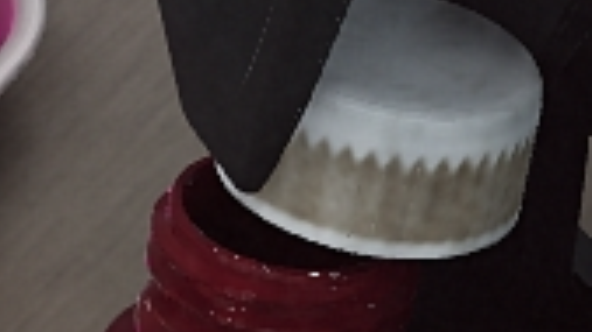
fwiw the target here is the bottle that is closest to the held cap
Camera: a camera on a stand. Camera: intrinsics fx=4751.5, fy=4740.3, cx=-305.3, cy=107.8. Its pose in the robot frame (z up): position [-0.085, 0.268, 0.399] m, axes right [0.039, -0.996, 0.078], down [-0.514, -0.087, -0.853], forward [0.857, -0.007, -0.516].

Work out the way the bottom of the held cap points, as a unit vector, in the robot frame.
[-0.05, 0.04, -1.00]

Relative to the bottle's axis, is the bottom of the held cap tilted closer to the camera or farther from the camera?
Closer

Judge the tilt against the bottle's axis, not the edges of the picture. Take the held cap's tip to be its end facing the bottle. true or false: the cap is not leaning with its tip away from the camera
true

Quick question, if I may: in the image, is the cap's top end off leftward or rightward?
It is off 2° rightward.

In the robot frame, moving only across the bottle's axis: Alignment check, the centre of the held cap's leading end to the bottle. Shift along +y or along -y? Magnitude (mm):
7 mm +y

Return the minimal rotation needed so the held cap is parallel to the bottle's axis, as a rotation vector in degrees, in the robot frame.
[-2, -3, 0]

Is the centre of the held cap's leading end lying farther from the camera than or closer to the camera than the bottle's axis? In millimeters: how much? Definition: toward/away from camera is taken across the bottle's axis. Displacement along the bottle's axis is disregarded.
2 mm farther
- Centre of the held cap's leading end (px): (366, 182)
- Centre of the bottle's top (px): (291, 209)
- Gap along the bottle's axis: 3 mm
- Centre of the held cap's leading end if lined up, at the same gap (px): (295, 182)
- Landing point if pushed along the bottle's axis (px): (361, 208)
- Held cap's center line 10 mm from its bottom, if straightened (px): (381, 96)
